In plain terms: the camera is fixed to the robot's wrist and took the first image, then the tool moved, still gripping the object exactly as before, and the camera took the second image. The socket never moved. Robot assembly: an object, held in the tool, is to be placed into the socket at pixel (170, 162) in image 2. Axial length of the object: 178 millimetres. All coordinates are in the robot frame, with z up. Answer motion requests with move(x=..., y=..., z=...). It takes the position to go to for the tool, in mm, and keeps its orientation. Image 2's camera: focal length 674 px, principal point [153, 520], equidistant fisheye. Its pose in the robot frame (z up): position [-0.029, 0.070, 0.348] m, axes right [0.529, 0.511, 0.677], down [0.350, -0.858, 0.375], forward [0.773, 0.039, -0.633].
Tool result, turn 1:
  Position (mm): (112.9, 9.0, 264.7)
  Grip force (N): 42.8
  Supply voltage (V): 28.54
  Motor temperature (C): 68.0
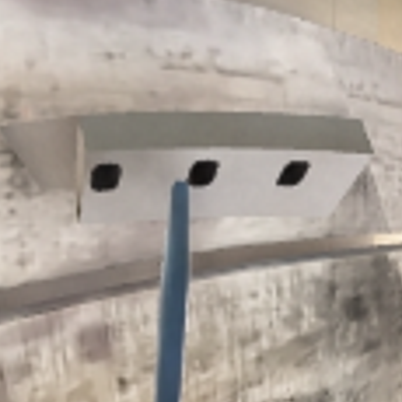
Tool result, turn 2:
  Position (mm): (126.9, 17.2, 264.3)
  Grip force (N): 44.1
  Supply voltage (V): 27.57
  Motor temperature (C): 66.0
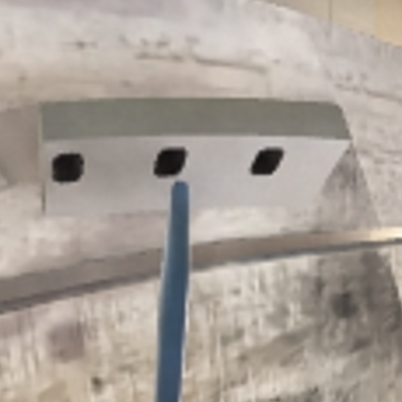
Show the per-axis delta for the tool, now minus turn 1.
(14.0, 8.2, -0.4)

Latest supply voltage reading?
27.57 V

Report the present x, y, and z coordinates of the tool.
(126.9, 17.2, 264.3)
